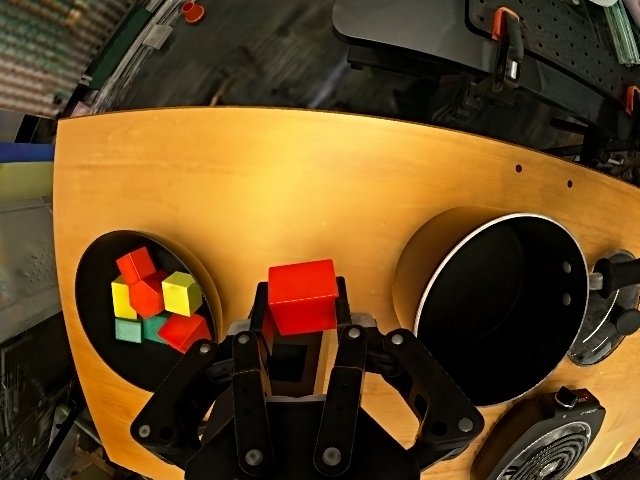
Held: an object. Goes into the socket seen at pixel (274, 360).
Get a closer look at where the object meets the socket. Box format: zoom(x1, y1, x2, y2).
zoom(200, 190, 460, 450)
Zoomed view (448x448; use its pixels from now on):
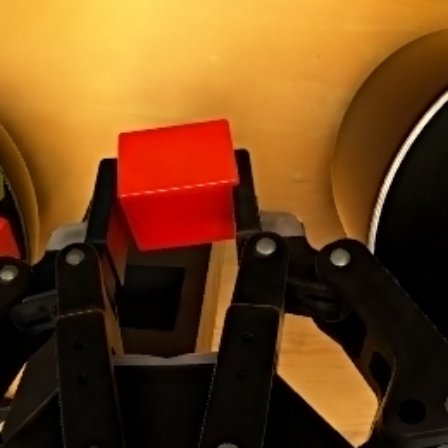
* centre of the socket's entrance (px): (127, 294)
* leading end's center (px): (188, 215)
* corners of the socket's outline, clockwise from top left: (88, 261), (186, 267), (173, 331), (67, 320)
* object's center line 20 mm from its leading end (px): (181, 183)
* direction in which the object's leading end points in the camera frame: [0.09, 0.71, 0.70]
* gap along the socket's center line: 3.08 cm
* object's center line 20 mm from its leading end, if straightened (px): (180, 173)
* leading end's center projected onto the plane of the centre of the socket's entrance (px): (197, 269)

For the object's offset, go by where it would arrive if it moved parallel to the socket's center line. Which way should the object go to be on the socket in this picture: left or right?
left

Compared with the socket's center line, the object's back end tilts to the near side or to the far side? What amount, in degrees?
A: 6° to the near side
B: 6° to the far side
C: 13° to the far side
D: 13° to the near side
D

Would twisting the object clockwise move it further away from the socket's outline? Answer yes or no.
No

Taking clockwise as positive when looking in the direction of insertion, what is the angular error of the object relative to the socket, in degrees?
-12°

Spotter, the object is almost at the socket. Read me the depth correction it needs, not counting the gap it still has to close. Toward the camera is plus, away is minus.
+4.0 mm

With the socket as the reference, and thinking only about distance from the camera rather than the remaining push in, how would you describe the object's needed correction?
Closer to the camera

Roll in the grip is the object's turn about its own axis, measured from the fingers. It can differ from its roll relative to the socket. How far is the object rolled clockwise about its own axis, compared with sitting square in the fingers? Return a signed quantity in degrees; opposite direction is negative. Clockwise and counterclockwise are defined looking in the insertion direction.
-4
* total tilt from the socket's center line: 13°
